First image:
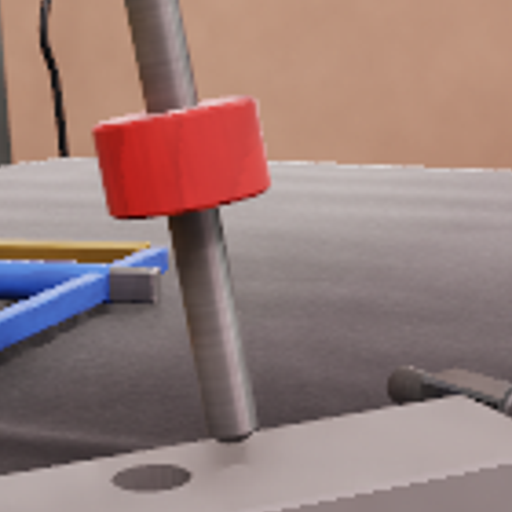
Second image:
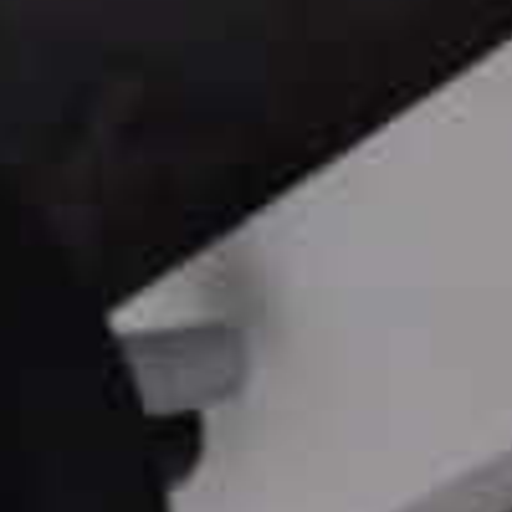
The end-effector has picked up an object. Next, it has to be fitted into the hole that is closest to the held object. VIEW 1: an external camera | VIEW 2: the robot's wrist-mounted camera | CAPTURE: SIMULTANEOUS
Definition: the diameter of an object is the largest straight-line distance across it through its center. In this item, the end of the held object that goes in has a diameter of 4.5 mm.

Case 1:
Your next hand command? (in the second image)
Swing the object's tail end 3° down in the image and 7° closer to the camera, pivoting on its leading end. Shift the object 3 mm down in the image and 8 mm farther from the camera. Then push it straight in.
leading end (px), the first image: (234, 438)
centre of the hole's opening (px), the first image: (151, 477)
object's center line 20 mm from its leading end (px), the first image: (193, 214)
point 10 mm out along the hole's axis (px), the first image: (144, 365)
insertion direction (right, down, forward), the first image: [0.07, 0.95, 0.31]
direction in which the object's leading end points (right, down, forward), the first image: [0.20, 0.95, 0.26]
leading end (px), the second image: (229, 361)
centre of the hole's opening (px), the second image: (152, 431)
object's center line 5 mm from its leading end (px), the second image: (167, 370)
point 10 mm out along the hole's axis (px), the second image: (45, 457)
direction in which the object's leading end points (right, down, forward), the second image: [0.76, -0.09, 0.64]
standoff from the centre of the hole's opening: 2 mm
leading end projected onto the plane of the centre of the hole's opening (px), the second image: (249, 356)
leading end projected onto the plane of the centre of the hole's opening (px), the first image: (235, 460)
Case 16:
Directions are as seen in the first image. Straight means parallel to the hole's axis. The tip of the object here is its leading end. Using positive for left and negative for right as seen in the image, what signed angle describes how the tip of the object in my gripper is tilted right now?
-7°
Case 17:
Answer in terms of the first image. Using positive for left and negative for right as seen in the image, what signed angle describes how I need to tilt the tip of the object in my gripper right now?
7°
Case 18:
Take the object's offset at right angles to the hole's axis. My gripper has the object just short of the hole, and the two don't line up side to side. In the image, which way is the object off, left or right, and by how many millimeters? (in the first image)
Right, 7 mm
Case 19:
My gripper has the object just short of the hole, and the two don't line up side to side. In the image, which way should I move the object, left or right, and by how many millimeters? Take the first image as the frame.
Left, 7 mm
